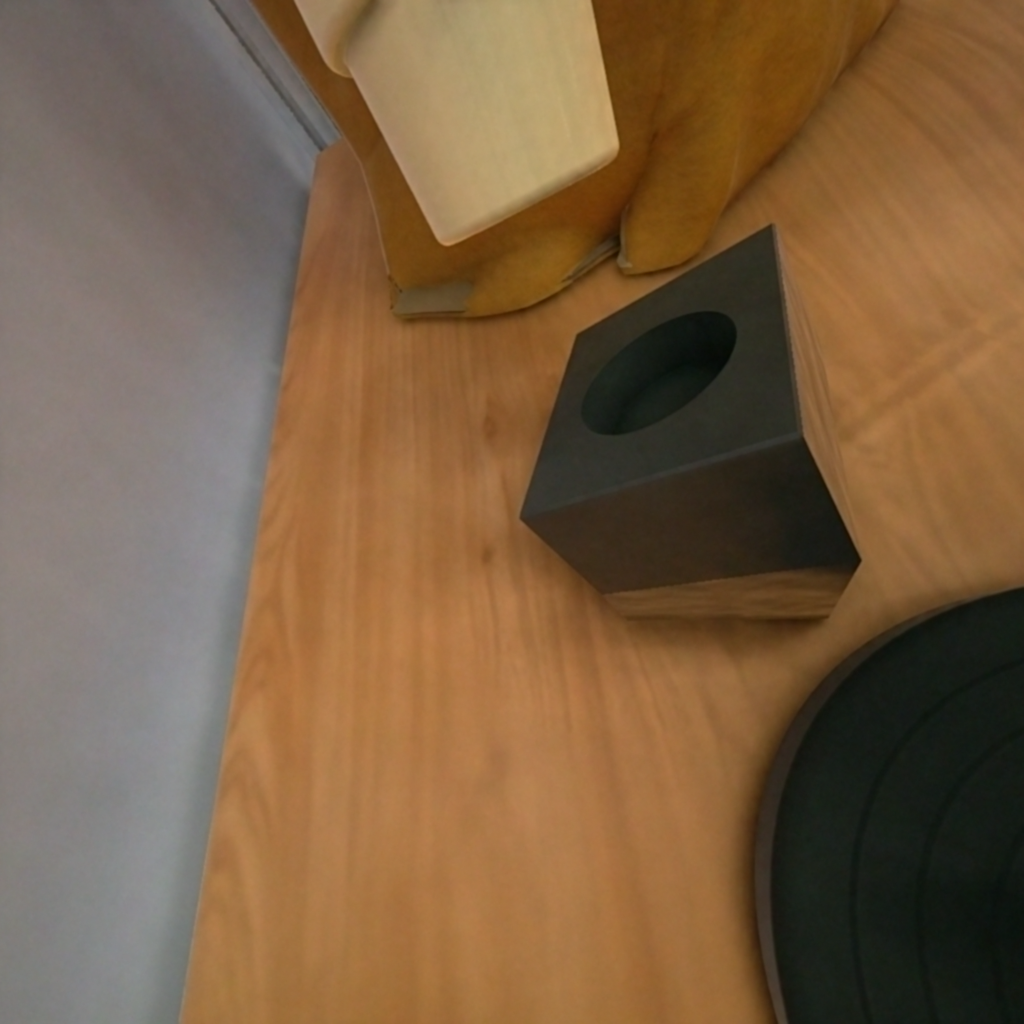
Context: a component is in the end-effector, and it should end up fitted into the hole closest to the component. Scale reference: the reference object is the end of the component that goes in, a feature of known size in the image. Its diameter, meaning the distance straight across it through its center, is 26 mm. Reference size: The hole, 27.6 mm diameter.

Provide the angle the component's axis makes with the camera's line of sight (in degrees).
89°
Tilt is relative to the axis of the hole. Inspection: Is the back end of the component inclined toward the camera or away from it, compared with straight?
The back end is inclined 7° away from the camera.
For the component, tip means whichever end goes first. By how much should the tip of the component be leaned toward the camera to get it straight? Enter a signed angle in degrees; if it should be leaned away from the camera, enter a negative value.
-7°
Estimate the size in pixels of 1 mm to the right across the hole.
6.5
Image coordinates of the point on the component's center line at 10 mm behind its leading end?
[495, 113]
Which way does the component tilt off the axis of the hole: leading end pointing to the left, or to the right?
left
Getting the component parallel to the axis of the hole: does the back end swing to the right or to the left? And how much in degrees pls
left, 15°
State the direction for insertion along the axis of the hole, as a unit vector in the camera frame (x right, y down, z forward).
[0.63, 0.58, 0.52]
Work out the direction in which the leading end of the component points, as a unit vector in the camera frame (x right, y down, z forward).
[0.40, 0.76, 0.51]
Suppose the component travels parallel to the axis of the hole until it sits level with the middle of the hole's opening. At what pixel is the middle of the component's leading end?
[645, 381]
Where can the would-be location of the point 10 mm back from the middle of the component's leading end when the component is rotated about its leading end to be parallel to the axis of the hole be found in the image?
[476, 128]
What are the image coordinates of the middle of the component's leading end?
[527, 204]
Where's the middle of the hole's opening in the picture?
[650, 371]
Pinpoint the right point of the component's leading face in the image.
[620, 156]
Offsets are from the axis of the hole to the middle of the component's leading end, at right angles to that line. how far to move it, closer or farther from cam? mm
farther, 1.5 mm
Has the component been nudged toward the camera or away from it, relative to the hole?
Toward it
